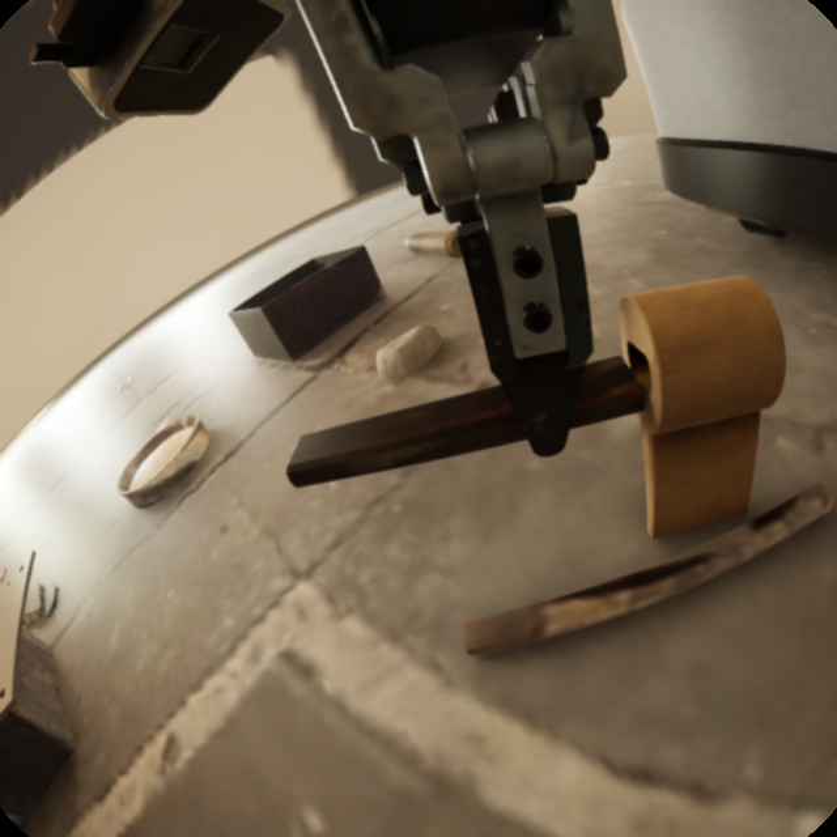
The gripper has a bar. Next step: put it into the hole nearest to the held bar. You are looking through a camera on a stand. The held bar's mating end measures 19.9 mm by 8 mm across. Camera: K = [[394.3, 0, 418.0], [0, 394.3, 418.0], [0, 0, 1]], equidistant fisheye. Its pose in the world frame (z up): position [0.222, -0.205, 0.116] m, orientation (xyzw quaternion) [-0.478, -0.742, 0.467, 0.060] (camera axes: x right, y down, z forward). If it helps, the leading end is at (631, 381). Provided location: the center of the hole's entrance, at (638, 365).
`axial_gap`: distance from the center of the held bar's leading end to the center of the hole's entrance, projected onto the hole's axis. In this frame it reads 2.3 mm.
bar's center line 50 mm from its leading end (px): (454, 424)
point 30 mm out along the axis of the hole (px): (530, 387)
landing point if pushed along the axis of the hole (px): (639, 380)

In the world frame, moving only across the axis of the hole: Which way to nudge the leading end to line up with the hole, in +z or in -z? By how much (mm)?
+z, 4.8 mm

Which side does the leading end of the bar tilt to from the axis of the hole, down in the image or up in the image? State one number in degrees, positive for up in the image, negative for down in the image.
2

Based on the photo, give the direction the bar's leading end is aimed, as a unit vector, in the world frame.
[-0.52, 0.86, -0.02]

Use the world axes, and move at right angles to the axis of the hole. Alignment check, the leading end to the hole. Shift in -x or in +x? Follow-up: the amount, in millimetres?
+x, 0.1 mm

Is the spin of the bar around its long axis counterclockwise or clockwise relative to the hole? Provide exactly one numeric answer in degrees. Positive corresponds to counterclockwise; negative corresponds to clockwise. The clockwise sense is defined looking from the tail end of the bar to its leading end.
-15

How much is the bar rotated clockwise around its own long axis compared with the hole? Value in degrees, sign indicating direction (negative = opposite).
15

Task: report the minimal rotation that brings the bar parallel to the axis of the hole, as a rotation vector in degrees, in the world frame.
[1, 1, -5]

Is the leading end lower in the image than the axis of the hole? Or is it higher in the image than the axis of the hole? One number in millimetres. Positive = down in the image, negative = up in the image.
3.8

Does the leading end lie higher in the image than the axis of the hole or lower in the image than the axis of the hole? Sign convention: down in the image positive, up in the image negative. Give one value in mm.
3.8

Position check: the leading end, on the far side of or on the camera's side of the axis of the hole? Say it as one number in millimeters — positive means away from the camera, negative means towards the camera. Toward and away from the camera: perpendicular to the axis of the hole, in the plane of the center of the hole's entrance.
2.9

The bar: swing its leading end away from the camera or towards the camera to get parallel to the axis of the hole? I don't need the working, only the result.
towards

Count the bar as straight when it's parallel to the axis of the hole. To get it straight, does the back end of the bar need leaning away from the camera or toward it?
Away from the camera
